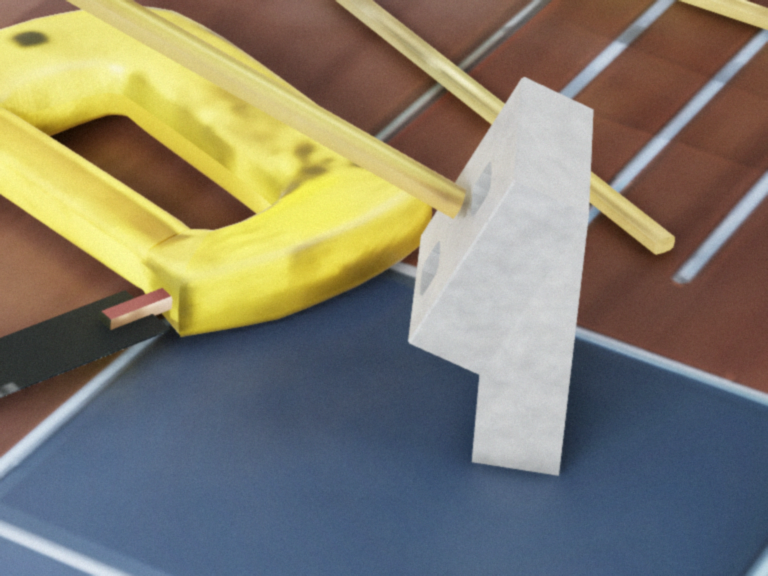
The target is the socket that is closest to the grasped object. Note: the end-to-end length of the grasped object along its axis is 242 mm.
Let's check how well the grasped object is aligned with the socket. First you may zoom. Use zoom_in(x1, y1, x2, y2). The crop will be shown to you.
zoom_in(280, 90, 550, 360)
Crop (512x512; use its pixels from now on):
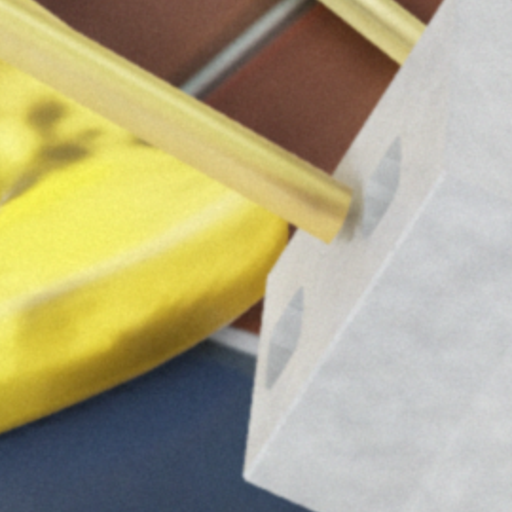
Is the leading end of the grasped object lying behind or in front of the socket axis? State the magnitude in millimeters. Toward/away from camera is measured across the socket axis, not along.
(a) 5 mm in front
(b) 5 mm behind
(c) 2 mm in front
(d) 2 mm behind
b
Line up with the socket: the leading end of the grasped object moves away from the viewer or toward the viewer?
toward
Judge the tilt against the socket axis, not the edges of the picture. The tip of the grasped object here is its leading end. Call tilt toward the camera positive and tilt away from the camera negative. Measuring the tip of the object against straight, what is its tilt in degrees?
+5°
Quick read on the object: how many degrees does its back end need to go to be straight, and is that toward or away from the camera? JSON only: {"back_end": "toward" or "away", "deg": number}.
{"back_end": "toward", "deg": 5}
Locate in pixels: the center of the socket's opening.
[382, 188]
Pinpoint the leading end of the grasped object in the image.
[340, 216]
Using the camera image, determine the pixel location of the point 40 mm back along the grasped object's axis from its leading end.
[61, 59]
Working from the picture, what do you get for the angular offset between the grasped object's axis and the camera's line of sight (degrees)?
82°
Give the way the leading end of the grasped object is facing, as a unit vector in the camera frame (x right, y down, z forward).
[0.87, 0.48, 0.13]
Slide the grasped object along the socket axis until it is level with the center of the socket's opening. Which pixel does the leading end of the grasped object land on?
[355, 223]
